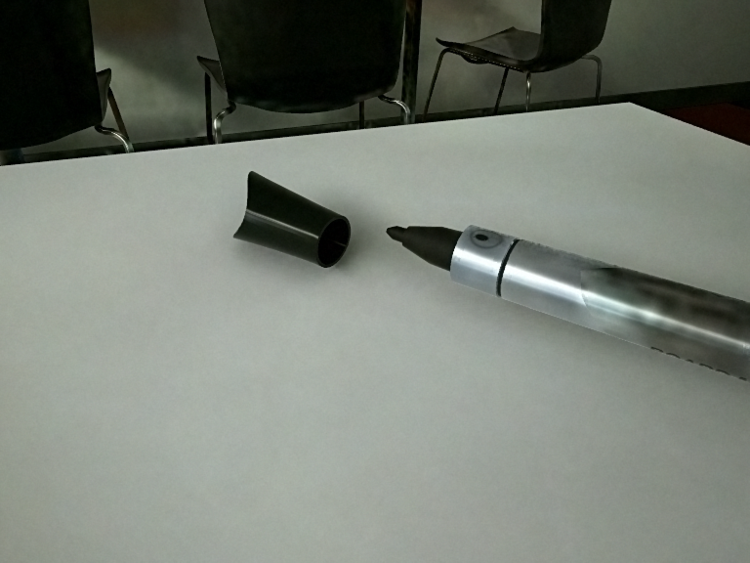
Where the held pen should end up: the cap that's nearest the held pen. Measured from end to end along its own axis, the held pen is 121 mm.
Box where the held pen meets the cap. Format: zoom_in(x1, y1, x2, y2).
zoom_in(280, 110, 510, 340)
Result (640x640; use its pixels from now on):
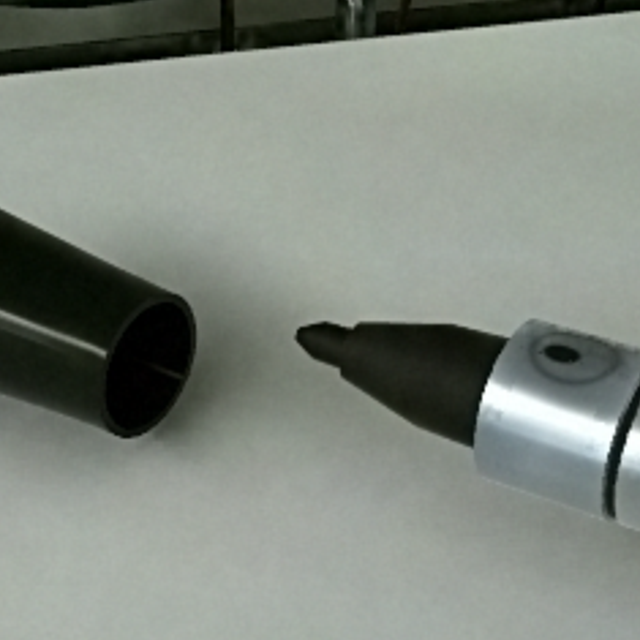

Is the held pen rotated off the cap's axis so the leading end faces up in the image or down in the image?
down

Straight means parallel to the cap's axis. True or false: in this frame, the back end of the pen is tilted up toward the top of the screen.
True

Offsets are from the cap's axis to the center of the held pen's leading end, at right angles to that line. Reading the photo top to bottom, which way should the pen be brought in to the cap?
Toward the bottom

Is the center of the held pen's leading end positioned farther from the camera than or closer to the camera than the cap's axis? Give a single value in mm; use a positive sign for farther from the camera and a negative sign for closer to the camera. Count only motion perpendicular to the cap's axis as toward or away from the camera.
5

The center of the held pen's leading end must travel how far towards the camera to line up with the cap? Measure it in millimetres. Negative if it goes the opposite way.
5
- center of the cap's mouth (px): (148, 366)
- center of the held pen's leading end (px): (297, 333)
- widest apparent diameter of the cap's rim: 134 px
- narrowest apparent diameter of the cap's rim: 74 px
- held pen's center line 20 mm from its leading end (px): (476, 389)
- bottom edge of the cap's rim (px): (123, 429)
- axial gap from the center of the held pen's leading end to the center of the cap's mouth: 11 mm
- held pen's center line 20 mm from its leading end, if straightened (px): (472, 402)
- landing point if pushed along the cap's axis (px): (206, 297)
